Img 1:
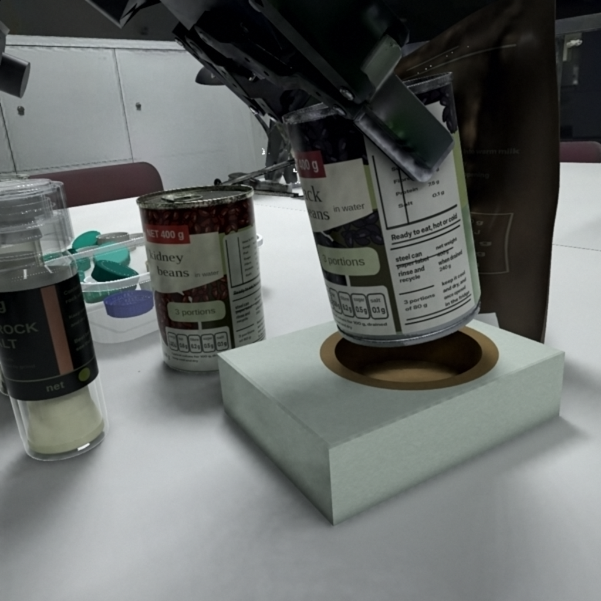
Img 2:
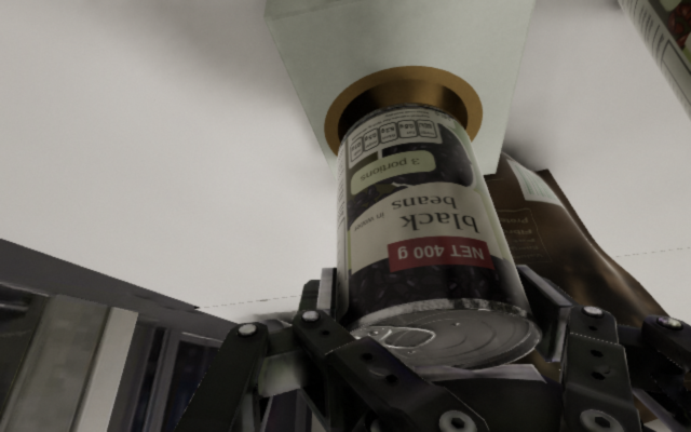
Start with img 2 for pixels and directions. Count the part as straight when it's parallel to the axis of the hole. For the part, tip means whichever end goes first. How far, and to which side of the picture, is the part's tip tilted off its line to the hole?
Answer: 3° to the left
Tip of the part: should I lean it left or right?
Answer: Right.
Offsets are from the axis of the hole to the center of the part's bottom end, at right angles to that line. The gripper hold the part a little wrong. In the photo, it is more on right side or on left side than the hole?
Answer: Left side
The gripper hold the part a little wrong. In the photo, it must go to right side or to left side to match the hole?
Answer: Right side
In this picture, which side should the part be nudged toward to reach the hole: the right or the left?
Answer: It should be nudged toward the right.
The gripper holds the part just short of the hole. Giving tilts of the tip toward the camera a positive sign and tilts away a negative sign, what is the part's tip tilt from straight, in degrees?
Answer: -10°
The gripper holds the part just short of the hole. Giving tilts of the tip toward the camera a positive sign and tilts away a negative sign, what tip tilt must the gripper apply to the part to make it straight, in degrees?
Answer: +10°
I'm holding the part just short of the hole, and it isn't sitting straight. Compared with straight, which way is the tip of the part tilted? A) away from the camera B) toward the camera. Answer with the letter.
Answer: A
